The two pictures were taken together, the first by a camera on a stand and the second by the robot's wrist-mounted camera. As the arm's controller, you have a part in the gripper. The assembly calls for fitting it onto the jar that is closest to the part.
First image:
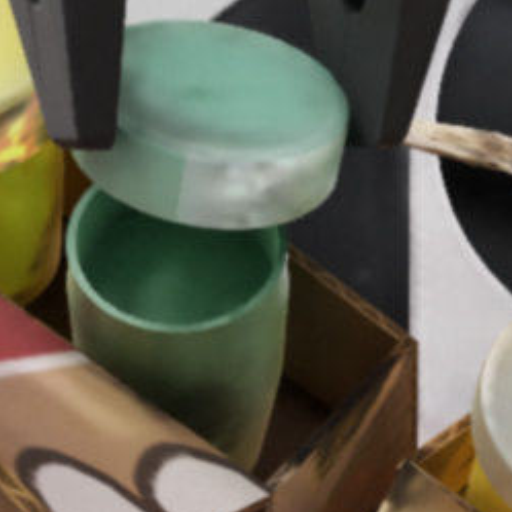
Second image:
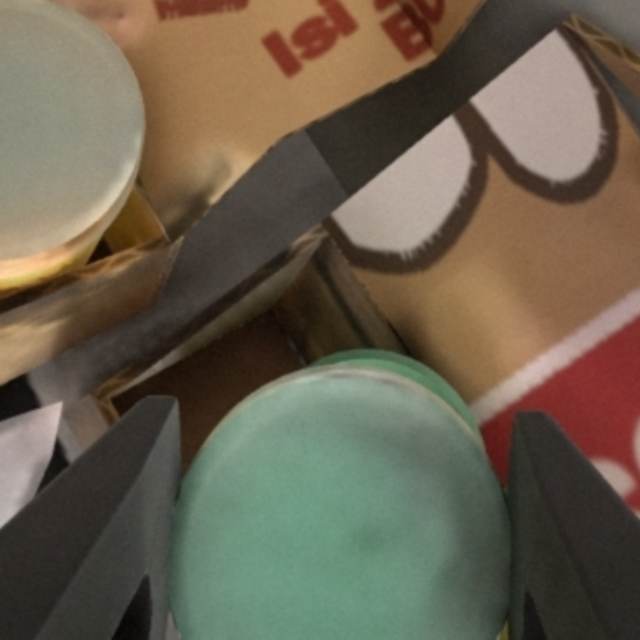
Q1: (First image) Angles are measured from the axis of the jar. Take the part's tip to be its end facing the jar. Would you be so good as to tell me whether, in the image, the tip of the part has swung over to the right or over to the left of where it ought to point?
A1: It has swung 8° over to the left.
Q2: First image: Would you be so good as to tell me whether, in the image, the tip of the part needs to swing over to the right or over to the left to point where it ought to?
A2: It needs to swing 8° over to the right.
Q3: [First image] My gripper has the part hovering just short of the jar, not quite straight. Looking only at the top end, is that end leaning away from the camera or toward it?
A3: Away from the camera.
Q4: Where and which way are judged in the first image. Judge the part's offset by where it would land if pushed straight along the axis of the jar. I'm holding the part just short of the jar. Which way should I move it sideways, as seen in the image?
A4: Left.
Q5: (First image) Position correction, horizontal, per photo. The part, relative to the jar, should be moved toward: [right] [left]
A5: Left
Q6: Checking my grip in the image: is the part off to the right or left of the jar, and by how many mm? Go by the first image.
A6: Right, 3.1 mm
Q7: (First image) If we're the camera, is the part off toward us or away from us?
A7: away from us
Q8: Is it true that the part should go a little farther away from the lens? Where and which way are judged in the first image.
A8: No
